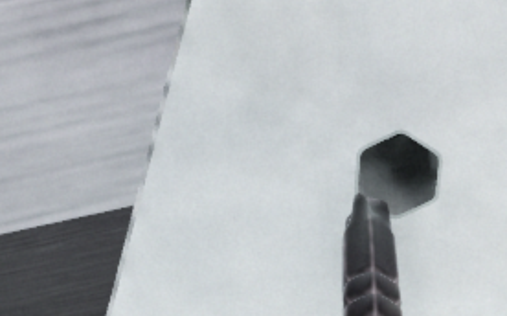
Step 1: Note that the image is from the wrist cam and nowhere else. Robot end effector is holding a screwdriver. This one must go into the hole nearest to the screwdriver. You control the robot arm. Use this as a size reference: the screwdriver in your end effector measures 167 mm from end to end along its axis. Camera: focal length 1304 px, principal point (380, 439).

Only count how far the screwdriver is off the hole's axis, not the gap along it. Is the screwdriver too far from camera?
No
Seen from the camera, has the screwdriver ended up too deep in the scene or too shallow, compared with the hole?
Too shallow
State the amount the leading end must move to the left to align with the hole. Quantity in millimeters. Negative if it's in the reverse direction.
-4.1
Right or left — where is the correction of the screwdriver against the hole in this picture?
Right
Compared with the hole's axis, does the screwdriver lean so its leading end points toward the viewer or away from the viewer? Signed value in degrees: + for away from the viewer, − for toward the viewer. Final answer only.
3
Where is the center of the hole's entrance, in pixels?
(398, 175)
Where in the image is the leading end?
(365, 200)
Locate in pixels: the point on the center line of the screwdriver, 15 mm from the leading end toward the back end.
(368, 251)
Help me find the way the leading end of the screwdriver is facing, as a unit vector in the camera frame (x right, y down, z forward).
[-0.03, -0.52, 0.86]
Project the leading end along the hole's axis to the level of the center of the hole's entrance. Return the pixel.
(364, 128)
